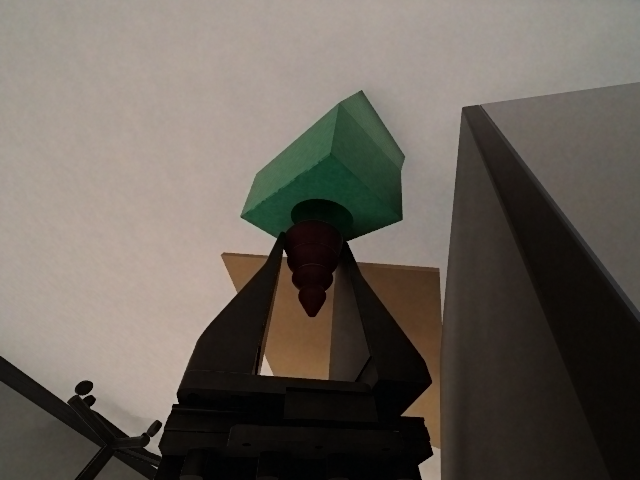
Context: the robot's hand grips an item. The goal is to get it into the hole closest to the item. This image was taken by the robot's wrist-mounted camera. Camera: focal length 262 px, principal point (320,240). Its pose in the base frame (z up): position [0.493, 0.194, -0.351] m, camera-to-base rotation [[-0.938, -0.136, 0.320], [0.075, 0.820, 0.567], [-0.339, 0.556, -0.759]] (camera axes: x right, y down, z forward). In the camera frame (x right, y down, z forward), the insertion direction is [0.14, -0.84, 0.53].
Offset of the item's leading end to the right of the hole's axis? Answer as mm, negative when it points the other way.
-3
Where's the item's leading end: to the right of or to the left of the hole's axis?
Left
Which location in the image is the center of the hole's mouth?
(321,220)
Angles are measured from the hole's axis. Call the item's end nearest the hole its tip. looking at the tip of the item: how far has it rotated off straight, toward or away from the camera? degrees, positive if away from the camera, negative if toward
+13.0°
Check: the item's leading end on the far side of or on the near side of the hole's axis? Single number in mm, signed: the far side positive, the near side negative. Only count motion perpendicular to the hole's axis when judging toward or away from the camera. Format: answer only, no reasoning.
+11
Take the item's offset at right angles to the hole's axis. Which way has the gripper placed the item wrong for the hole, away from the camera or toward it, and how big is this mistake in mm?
Away from the camera, 11 mm.
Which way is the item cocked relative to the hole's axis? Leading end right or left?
Left
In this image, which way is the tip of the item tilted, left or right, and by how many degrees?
Left, 6.9 degrees
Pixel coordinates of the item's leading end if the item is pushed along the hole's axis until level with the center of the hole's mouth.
(314,230)
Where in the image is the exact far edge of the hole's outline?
(318,236)
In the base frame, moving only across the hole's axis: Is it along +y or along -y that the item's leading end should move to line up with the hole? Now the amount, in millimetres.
9 mm -y
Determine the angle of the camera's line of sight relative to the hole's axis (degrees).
53.8
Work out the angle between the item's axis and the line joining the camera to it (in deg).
44.9
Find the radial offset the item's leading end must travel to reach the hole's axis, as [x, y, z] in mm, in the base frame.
[-6.7, -9.4, 2.8]
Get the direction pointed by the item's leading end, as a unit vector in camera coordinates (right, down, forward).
[-0.01, -0.72, 0.70]
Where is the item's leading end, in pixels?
(313,236)
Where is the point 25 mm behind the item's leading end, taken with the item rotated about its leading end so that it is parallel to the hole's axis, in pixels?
(306,274)
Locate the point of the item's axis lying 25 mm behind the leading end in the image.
(312,269)
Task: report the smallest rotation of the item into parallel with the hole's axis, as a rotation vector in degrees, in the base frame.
[-10, 9, -5]
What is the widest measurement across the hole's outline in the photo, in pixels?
63
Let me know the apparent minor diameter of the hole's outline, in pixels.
37
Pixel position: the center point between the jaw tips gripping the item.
(313,244)
